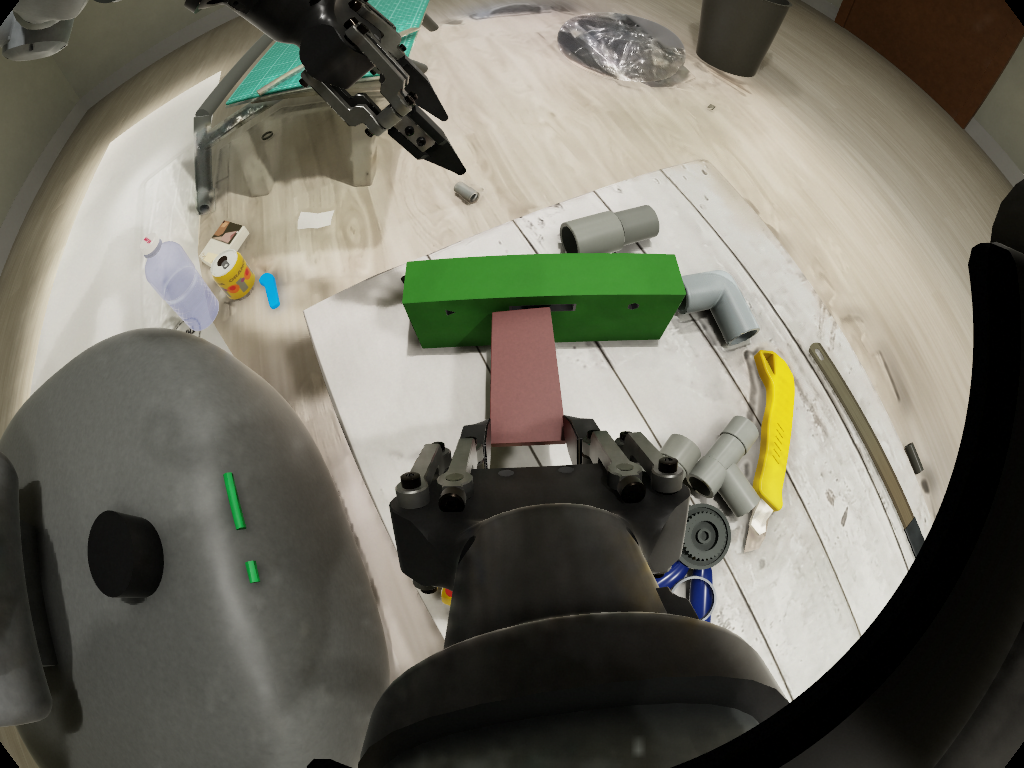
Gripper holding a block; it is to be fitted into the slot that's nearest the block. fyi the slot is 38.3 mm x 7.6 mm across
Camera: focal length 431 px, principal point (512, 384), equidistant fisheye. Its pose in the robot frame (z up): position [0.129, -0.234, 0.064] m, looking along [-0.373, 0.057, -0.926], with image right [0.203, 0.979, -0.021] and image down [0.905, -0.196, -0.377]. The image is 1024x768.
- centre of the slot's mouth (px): (542, 308)
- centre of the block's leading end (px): (521, 311)
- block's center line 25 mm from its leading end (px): (523, 347)
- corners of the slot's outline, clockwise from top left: (511, 306), (573, 304), (572, 310), (512, 312)
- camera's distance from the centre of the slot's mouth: 26.9 cm
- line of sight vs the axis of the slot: 58 deg
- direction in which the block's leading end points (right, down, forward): [-0.03, -0.91, 0.40]
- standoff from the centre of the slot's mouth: 1.8 mm
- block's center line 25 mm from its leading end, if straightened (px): (523, 347)
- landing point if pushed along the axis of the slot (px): (521, 309)

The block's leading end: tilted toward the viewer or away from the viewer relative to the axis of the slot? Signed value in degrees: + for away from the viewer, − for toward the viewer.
+2

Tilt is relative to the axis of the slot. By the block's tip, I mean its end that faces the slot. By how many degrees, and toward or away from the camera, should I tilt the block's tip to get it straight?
2 degrees, toward the camera.

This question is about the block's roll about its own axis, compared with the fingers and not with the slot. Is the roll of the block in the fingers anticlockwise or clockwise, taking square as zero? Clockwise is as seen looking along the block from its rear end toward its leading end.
anticlockwise

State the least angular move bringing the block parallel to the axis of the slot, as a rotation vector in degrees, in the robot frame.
[0, 1, 0]

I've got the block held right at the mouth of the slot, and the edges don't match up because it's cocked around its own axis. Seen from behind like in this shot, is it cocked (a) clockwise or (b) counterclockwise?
b

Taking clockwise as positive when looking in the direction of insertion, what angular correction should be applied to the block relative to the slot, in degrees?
5°

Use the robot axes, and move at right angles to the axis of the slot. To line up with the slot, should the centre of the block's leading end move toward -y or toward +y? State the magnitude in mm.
13.3 mm +y

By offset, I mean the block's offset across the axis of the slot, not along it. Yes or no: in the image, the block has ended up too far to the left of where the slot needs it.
Yes

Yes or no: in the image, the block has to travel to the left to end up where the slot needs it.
No

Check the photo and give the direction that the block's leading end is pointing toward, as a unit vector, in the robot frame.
[-0.99, 0.17, -0.03]

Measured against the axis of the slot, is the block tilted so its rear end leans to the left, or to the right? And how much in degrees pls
0 deg

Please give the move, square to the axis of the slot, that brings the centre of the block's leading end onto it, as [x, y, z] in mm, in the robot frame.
[2.2, 13.3, 0.5]
